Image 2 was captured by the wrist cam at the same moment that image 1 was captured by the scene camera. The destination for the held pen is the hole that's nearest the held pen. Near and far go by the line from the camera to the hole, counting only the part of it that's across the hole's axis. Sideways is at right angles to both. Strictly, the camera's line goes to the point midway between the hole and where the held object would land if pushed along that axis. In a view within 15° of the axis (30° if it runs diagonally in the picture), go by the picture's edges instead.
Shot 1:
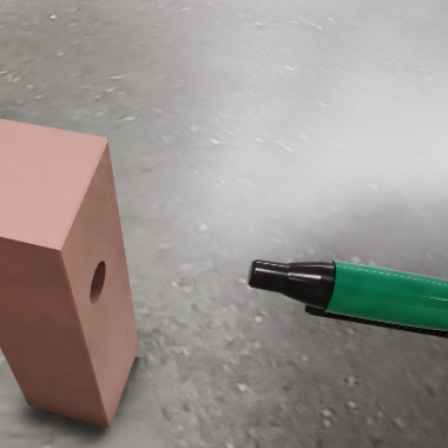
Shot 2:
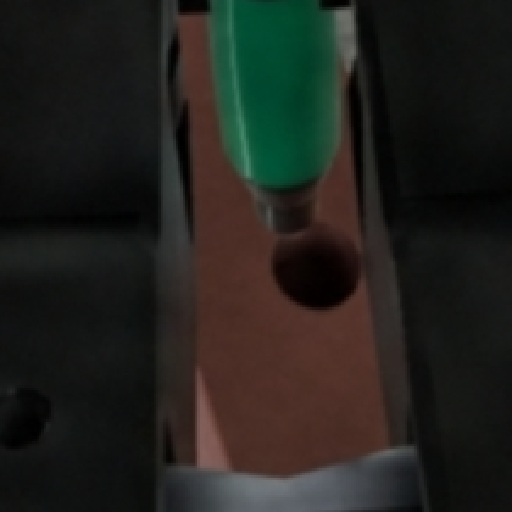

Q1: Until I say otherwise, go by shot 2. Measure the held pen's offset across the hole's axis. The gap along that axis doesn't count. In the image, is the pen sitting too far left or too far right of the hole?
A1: Left
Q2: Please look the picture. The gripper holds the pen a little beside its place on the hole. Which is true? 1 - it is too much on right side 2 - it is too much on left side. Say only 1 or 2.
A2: 2
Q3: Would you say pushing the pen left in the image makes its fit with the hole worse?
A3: Yes
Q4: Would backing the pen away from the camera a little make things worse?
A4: No
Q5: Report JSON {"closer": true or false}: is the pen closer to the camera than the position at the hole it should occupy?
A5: {"closer": true}
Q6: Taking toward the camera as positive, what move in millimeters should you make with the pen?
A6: -8.9 mm
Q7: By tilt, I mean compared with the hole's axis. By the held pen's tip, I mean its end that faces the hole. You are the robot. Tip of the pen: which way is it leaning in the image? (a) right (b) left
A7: a
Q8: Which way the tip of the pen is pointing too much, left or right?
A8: It points too much to the right.
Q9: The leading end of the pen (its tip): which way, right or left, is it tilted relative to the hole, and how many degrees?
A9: Right, 12.2°
